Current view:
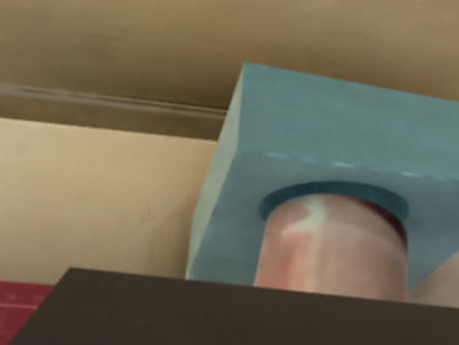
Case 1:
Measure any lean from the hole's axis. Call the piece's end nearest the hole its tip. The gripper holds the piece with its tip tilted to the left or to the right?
The tip is tilted to the right.

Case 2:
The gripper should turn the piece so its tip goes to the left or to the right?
So the tip goes to the left.

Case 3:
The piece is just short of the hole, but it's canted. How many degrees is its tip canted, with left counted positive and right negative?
-5°

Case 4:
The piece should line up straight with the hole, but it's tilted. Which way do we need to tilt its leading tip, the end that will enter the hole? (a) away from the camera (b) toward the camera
b

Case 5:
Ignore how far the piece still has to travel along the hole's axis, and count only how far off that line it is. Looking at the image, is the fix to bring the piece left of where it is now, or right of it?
The fix is to bring it left.

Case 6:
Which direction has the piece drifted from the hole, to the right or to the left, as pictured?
It has drifted to the right.

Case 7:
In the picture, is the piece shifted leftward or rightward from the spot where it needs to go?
It's shifted rightward.
